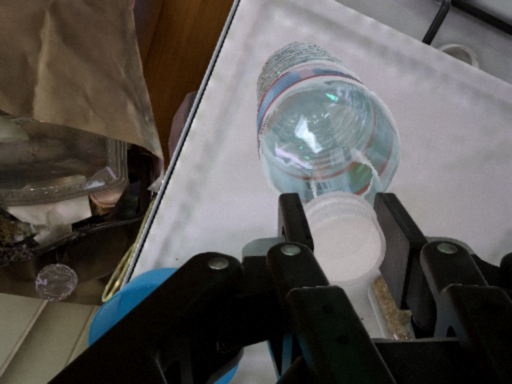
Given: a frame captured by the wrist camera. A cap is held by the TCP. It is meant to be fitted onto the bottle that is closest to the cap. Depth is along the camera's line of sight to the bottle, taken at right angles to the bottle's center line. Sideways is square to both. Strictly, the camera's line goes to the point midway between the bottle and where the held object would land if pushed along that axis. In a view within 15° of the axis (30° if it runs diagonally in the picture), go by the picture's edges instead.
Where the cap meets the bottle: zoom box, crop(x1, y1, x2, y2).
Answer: crop(220, 140, 390, 310)
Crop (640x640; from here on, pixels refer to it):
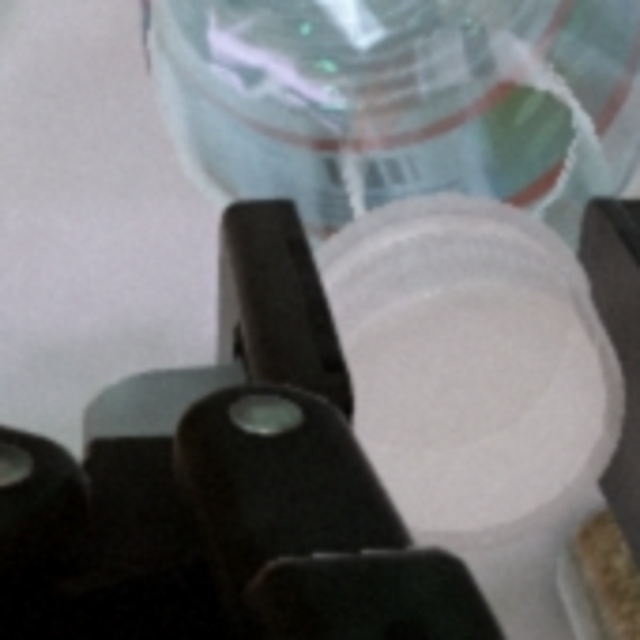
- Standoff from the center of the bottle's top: 16.4 mm
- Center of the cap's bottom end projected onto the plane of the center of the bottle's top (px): [408, 260]
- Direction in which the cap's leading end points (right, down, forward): [-0.02, -0.42, 0.91]
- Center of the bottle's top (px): [486, 200]
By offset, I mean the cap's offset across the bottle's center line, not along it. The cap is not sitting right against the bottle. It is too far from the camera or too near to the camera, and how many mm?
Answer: Too far from the camera, by 2.9 mm.
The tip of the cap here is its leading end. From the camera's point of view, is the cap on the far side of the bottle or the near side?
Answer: The far side
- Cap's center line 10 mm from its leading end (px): [455, 394]
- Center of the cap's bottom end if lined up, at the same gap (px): [520, 272]
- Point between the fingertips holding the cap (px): [430, 295]
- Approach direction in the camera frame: [-0.01, -0.39, 0.92]
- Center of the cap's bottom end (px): [435, 336]
